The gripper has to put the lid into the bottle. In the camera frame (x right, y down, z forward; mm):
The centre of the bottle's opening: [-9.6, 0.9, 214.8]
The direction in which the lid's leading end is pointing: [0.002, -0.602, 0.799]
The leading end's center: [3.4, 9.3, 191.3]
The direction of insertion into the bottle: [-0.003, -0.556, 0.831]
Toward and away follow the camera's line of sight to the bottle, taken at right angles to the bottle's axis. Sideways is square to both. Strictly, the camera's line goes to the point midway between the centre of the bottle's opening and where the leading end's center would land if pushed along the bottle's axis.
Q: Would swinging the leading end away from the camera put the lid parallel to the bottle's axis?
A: Yes
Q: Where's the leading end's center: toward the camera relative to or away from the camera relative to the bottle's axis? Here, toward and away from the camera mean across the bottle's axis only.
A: Toward
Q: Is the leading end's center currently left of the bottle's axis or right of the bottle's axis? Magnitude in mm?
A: 12.8 mm right
